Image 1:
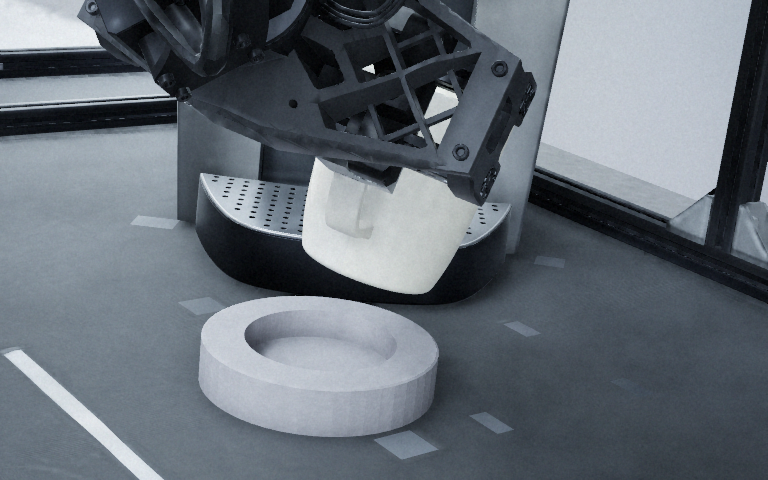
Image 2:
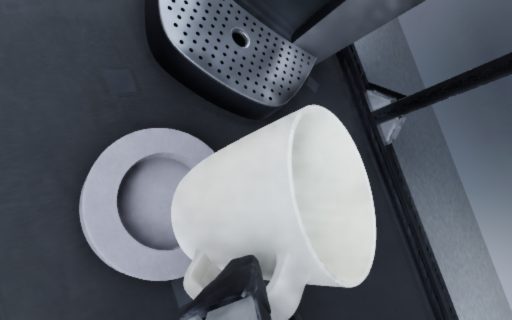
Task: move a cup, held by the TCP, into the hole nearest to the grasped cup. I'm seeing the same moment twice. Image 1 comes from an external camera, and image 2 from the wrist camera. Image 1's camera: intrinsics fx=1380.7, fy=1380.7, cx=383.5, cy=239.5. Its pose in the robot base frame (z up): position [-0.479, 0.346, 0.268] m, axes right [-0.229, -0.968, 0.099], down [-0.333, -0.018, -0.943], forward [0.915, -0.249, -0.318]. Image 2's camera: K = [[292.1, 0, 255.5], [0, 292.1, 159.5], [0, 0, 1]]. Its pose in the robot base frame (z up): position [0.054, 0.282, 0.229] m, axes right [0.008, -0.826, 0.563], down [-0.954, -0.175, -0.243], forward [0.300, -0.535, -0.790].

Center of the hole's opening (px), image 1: (320, 338)
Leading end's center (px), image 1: (365, 269)
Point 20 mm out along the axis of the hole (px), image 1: (324, 298)
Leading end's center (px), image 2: (211, 215)
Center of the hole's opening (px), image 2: (170, 199)
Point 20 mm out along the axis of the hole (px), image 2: (179, 195)
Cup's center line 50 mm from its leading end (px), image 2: (274, 202)
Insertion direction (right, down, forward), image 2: [-0.56, 0.24, 0.79]
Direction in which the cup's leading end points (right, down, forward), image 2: [-0.76, 0.25, 0.61]
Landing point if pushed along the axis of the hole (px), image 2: (187, 220)
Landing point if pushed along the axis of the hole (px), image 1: (357, 351)

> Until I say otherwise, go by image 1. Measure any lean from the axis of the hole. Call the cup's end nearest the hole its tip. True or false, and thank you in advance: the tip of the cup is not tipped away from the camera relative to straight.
True

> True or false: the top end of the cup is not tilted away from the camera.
False

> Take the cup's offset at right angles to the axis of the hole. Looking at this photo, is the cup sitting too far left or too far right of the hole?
It's sitting too far right.

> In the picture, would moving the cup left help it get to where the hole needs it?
Yes

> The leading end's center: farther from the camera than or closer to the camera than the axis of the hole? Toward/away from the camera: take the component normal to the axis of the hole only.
Closer

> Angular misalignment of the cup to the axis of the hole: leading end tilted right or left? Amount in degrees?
Left, 14°

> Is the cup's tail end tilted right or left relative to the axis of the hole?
Right

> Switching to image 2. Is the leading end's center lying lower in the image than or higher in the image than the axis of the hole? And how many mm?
Lower, 18.0 mm

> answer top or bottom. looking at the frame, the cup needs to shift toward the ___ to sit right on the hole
top
